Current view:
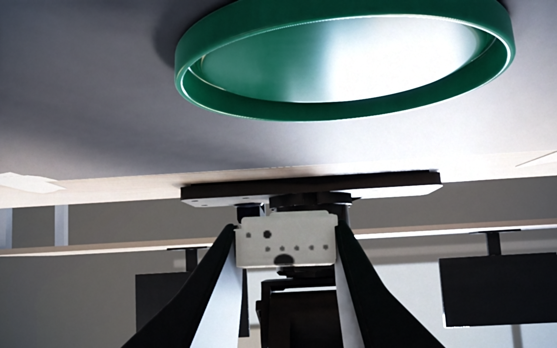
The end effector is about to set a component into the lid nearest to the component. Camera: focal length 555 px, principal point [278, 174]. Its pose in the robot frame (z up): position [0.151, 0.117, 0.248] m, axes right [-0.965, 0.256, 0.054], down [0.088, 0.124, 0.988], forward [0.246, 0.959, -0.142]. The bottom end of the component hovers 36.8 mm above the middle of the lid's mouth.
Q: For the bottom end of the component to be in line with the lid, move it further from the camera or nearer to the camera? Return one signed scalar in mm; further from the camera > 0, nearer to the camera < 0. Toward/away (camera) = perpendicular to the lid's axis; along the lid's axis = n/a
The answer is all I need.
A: 7.6

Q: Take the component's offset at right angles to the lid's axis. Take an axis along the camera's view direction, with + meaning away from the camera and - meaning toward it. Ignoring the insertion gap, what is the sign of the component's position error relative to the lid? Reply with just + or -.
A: -

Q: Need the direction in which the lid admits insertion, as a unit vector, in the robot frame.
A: [0.00, 0.00, -1.00]

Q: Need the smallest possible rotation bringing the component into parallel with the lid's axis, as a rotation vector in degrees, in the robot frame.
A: [-2, -1, 0]

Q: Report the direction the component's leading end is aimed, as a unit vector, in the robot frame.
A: [-0.01, 0.04, -1.00]

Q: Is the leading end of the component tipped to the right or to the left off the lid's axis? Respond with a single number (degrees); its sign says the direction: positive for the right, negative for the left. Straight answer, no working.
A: 1

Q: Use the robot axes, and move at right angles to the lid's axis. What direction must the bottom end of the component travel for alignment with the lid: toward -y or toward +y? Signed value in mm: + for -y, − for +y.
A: -10.2

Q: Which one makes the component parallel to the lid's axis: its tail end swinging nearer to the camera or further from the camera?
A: Further

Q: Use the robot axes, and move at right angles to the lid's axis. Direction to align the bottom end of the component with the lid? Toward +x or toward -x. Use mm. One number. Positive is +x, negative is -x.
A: -14.1

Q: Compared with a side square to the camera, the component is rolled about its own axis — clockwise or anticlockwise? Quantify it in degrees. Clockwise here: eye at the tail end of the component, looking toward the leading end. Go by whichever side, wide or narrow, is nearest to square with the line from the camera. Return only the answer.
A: 2° anticlockwise

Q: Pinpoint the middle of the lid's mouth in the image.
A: [340, 83]

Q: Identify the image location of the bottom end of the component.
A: [290, 215]

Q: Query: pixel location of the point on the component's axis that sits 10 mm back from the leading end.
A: [291, 254]

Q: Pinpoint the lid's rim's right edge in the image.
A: [499, 71]

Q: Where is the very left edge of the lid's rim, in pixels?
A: [187, 95]

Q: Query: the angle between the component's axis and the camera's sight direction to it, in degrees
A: 84

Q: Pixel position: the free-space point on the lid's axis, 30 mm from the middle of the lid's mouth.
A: [347, 189]

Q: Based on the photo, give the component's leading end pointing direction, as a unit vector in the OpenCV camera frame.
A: [-0.03, -0.98, 0.18]

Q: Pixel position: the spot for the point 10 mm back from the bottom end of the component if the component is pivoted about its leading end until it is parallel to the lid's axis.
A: [292, 254]

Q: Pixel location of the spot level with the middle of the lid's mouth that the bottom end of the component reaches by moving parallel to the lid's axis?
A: [282, 79]

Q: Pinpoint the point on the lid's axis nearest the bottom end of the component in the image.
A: [349, 214]

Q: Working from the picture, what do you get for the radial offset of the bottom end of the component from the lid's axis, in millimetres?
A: 17.4
